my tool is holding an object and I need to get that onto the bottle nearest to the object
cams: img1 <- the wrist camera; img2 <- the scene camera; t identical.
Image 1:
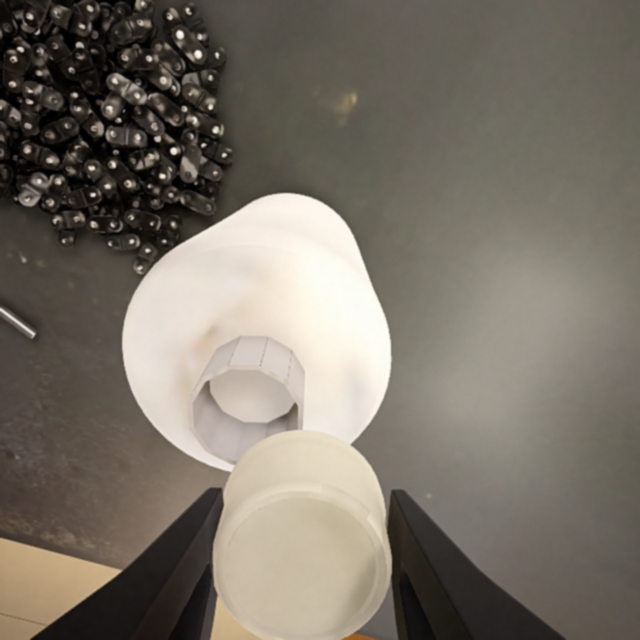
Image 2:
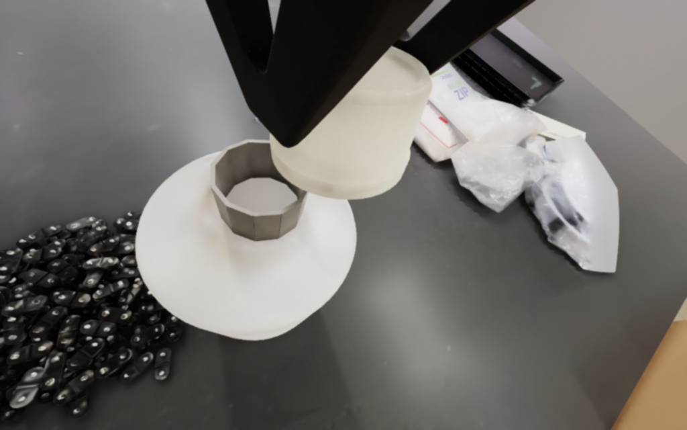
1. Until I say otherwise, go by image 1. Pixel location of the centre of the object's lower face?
x=303, y=504
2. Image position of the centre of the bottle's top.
x=245, y=416
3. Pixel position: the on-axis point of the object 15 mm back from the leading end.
x=302, y=539
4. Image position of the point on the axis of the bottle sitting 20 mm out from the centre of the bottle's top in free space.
x=233, y=462
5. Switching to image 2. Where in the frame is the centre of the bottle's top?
x=263, y=174
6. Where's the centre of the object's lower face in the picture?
x=340, y=153
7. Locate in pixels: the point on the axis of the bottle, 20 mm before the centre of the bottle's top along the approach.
x=262, y=127
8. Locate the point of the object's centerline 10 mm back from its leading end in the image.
x=344, y=124
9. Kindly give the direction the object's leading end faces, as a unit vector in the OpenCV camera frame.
[-0.14, 0.61, 0.78]
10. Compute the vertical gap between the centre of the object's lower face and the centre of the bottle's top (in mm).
15.9
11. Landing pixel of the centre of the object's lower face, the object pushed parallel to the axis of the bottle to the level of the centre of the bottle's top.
x=328, y=184
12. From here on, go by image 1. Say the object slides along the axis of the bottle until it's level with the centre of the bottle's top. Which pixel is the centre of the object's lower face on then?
x=305, y=464
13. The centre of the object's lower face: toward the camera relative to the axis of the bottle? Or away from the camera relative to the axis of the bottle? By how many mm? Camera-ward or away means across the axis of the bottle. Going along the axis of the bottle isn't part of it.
13.1 mm away
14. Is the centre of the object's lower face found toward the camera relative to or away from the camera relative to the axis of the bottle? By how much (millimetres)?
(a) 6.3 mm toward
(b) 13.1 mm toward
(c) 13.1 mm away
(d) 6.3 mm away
c
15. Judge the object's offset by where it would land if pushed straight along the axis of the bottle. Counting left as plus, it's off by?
-18.4 mm
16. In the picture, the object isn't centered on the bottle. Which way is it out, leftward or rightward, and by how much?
Rightward, 18.4 mm
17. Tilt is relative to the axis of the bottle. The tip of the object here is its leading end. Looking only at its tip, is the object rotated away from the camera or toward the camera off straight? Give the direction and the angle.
Away from the camera, 12°
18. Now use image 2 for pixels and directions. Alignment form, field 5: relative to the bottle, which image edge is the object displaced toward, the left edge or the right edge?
Right edge
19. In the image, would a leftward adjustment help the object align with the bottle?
Yes
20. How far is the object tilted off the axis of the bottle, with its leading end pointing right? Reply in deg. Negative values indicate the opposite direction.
9
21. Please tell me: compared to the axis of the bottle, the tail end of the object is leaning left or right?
Left
